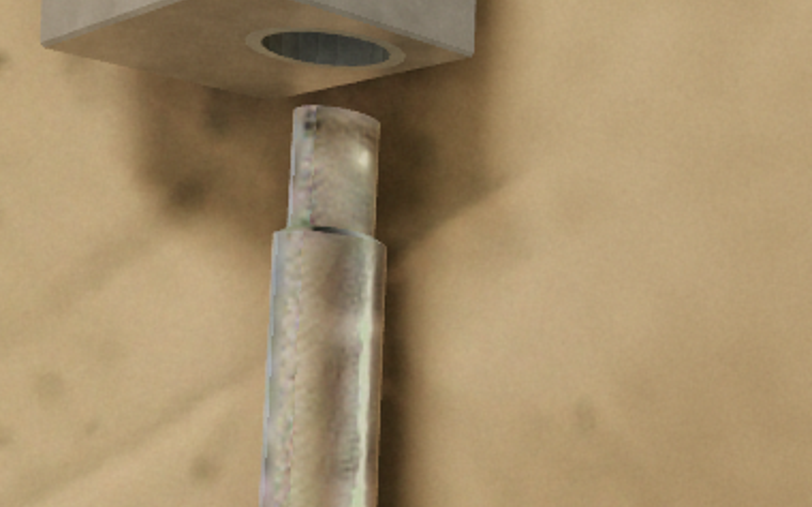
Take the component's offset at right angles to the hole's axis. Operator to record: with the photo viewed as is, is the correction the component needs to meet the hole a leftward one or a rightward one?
Leftward
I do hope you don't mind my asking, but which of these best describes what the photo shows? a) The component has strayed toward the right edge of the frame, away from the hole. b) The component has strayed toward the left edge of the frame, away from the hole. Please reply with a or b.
a
